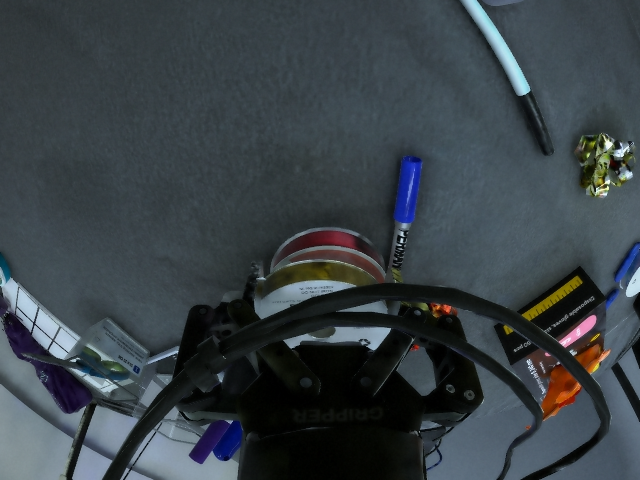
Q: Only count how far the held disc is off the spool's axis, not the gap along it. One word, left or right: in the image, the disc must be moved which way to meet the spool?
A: right
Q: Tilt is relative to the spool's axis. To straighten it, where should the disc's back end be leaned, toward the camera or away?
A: It should be leaned toward the camera.
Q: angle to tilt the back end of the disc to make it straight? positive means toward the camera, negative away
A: +2°
